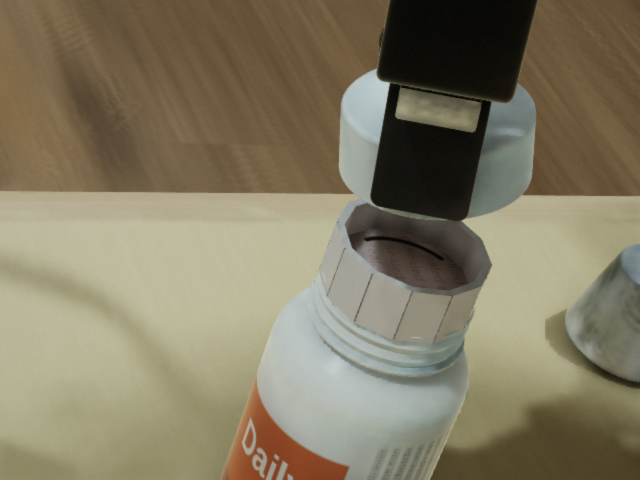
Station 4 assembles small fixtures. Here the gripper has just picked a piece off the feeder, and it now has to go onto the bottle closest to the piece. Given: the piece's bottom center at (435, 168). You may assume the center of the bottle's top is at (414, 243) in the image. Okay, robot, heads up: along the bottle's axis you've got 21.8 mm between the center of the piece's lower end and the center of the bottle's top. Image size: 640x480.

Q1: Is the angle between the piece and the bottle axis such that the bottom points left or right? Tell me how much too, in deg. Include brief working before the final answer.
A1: Bottom at (435, 168)
10 mm back along its center line: (437, 130)
If it were straight, that would be at (448, 133)
The difference has a component of 11.8 px left
At about 4.42 px/mm, that's 11.8 / 4.42 = 2.7 mm
Its rear end leans asin(2.7 / 10) = 16° that way, so its bottom points right
=> right, 16°
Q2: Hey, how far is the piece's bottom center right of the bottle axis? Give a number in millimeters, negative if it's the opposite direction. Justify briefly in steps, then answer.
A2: Bottom at (435, 168), bottle at (414, 243)
Gap along the axis ≈ 21.8 mm
Pushed straight on, it lands at (406, 242)
Its miss has a component of 8.0 px left
Scale that way ≈ 4.25 px/mm
Offset = 8.0 / 4.25 = 1.9 mm
=> -1.9
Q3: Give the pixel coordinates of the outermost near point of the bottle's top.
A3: (397, 286)
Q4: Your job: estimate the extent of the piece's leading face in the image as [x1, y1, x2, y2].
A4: [338, 119, 531, 221]
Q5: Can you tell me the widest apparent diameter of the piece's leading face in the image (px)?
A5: 193 px
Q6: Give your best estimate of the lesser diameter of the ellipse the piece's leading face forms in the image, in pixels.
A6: 101 px
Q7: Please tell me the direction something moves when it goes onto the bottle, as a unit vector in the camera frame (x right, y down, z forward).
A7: [-0.28, 0.78, 0.56]
